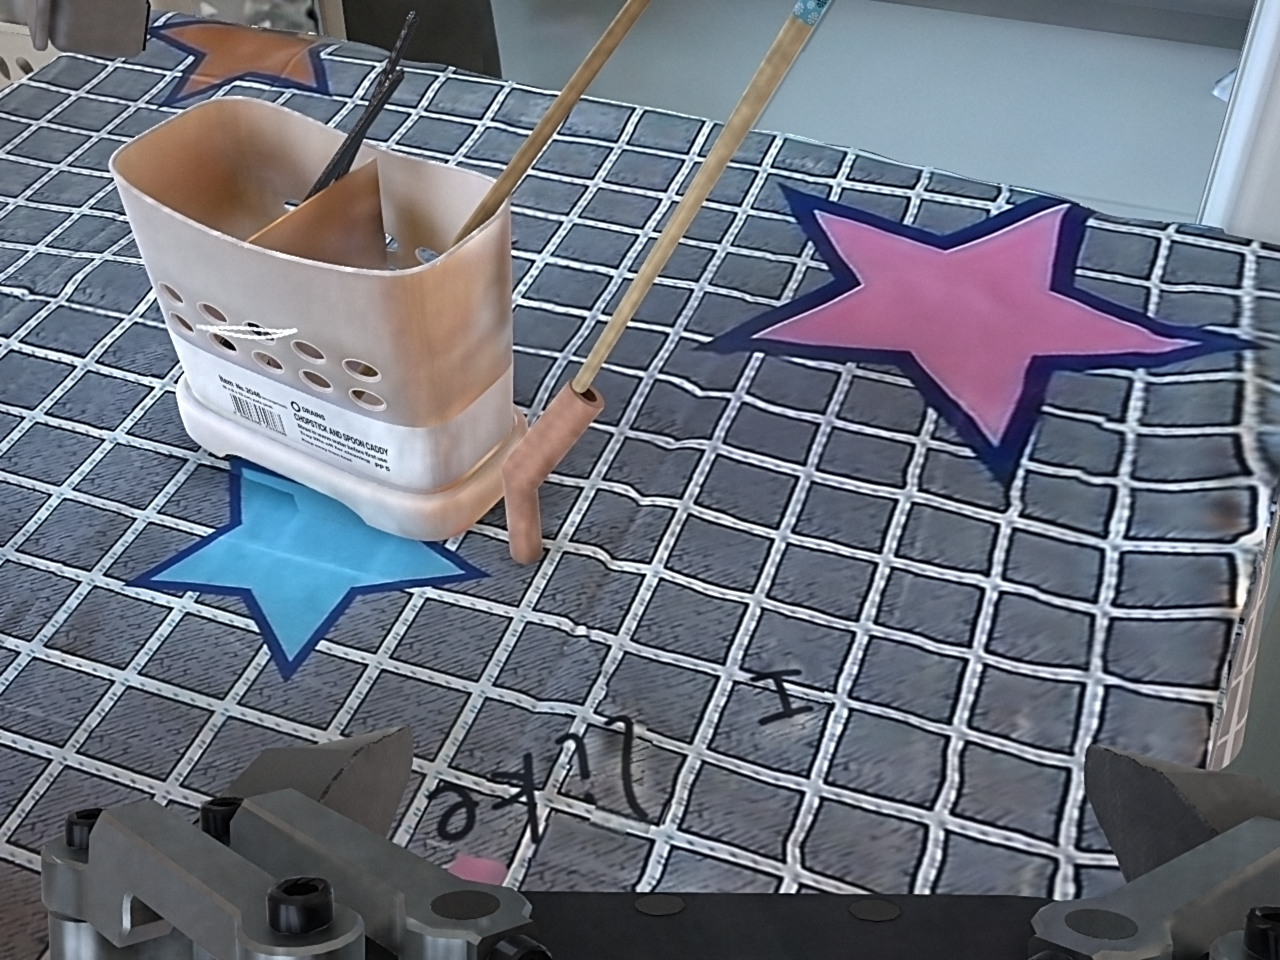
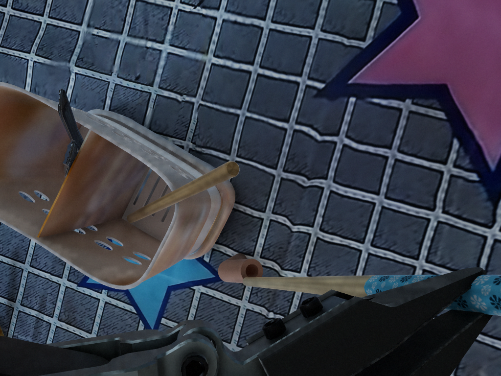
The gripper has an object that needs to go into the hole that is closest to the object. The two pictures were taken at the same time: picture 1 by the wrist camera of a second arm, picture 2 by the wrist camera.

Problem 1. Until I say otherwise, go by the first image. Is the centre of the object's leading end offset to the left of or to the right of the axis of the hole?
left
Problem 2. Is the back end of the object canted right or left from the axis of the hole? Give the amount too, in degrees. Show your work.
Leading end at (577, 388)
50 mm back along its center line: (642, 283)
If it were straight, that would be at (655, 291)
The difference has a component of 15.7 px left
At about 2.76 px/mm, that's 15.7 / 2.76 = 5.7 mm
Its back end leans asin(5.7 / 50) = 7° that way, so its leading end points right
Answer: 7° left
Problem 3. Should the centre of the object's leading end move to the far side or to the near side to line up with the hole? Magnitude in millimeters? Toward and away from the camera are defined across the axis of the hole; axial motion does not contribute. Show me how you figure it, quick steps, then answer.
The first image: leading end at (577, 388), hole at (586, 393)
The second image: leading end at (246, 281), hole at (252, 271)
Let g be the gap along the axis, d the offset away from the first image's camera, and s the offset to the right in the first image
s ≈ -3.7 mm
In the first image it looks -0.8 mm out along the axis: 0.91 g + 0.42 d = -0.8
In the second image it looks 6.9 mm across the axis (down is positive): -0.97 d + 0.25 s = 6.9
Solving: g = 2.8 mm, d = -8.1 mm
Answer: 8.1 mm to the far side
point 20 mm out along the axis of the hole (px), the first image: (616, 355)
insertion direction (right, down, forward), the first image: [-0.58, 0.68, 0.44]
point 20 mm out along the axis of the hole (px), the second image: (264, 271)
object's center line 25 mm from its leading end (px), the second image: (257, 282)
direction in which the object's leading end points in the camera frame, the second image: [-0.29, 0.18, 0.94]
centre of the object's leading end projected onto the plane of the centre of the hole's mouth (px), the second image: (244, 281)
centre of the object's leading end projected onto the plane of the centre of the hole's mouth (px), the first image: (573, 394)
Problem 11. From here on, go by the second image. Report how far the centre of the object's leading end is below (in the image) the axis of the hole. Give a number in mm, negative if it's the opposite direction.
7.0
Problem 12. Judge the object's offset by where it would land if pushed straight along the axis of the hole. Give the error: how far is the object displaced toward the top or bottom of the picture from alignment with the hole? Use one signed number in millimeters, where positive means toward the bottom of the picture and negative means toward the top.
+7.0 mm
